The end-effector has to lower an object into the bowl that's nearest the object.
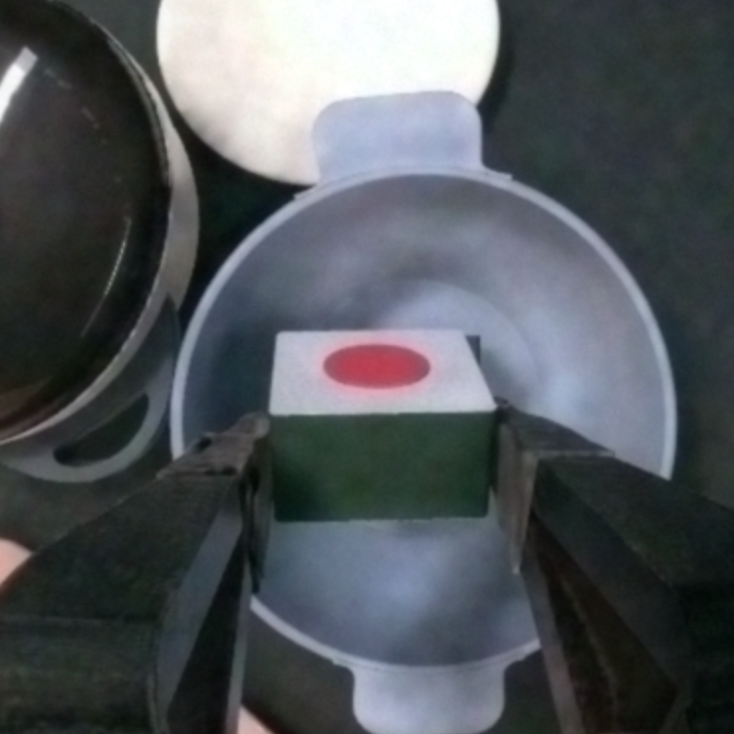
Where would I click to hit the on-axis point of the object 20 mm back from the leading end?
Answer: x=376, y=424
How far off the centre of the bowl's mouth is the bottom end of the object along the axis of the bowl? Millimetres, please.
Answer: Can't tell exactly from nearly end-on: roughly 21 to 41 mm. A look from the side would settle it.
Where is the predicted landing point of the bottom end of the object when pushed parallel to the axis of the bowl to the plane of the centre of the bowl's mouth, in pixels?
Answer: x=371, y=372
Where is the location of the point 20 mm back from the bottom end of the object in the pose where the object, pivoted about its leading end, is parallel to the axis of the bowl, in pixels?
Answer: x=368, y=383
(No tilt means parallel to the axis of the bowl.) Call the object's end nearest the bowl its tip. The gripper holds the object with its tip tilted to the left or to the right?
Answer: The tip is tilted to the left.
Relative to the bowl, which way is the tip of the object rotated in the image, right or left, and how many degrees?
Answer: Left, 4 degrees
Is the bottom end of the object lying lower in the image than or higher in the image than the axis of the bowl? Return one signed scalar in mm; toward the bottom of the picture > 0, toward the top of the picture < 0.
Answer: -12.5
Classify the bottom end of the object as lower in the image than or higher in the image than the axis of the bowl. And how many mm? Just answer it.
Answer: 12.5 mm higher
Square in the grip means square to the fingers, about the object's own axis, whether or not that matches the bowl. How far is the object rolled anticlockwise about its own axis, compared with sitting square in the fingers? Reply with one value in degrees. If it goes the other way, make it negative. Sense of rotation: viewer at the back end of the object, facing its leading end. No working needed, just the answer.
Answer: 0
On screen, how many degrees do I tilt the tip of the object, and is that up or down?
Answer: 21°, down
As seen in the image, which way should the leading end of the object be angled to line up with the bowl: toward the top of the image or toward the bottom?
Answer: bottom
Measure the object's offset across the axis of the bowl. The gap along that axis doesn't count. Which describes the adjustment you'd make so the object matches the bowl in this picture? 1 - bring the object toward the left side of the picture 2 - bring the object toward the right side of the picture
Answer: 2
